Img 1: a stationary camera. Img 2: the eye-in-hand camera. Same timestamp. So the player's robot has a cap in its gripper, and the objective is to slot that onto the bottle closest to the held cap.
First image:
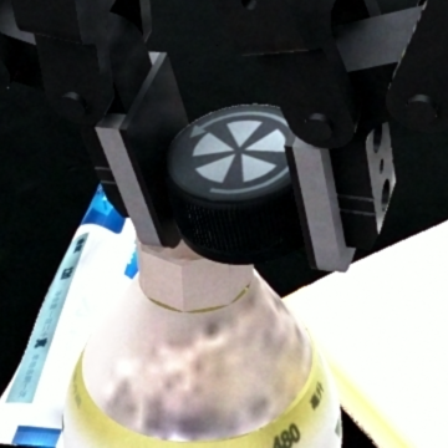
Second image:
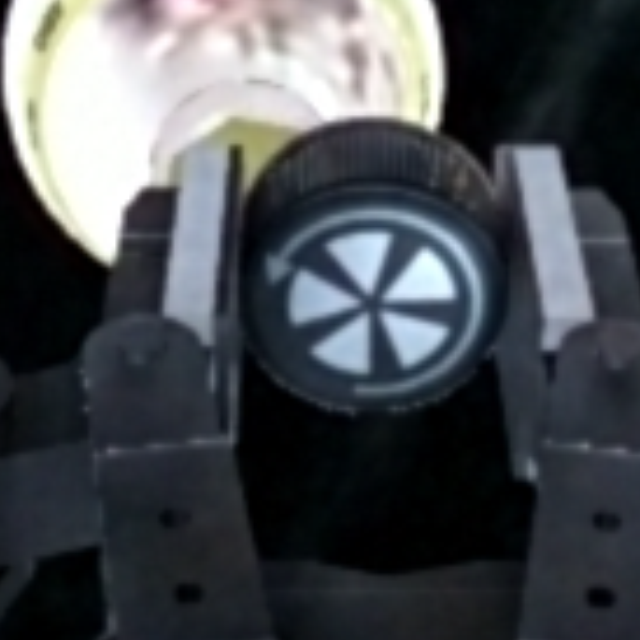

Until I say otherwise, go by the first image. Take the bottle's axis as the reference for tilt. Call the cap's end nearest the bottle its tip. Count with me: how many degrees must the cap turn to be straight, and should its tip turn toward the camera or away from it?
6.7 degrees, toward the camera.
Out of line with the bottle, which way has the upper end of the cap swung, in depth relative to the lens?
Toward the lens
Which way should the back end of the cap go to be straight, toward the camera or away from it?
Away from the camera, by 6.7°.
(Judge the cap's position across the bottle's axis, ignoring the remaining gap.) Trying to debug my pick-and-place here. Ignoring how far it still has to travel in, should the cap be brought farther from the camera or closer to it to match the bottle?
Farther
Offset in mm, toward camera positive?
6 mm
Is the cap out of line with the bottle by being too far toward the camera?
Yes
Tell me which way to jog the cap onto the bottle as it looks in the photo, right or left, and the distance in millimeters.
Left, 13 millimeters
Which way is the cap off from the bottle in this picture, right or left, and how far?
Right, 13 mm
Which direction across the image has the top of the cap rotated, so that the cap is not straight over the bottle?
Left
